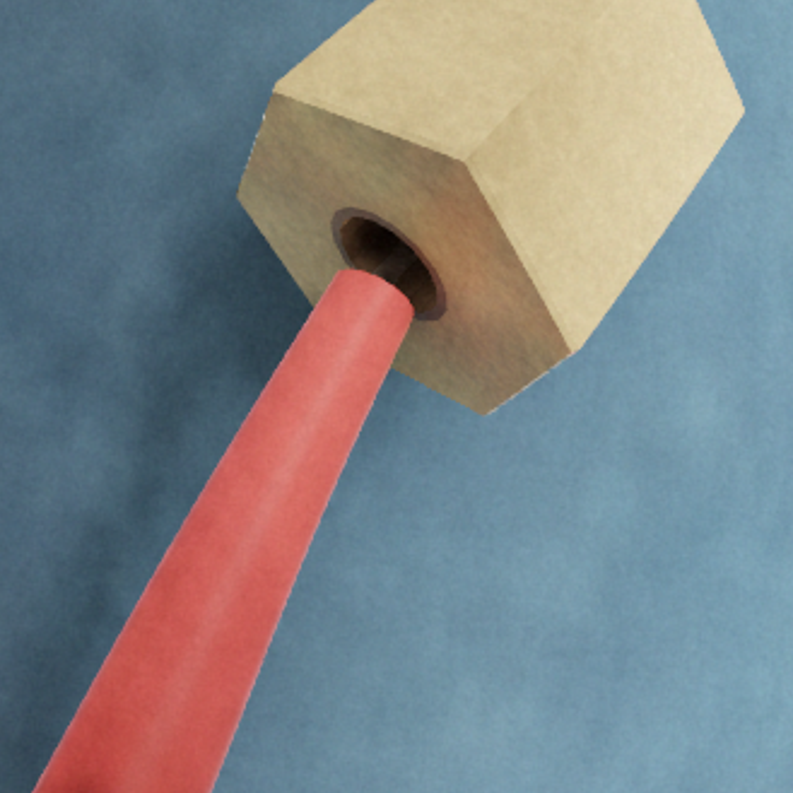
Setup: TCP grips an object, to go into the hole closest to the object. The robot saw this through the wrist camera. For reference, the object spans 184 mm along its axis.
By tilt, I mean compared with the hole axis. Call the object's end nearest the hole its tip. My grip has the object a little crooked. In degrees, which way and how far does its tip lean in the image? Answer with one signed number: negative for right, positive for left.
14°
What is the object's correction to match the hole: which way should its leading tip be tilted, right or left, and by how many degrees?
Right, 14 degrees
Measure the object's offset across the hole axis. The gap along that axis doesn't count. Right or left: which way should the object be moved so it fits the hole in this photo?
left
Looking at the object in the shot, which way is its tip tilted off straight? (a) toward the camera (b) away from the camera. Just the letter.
a
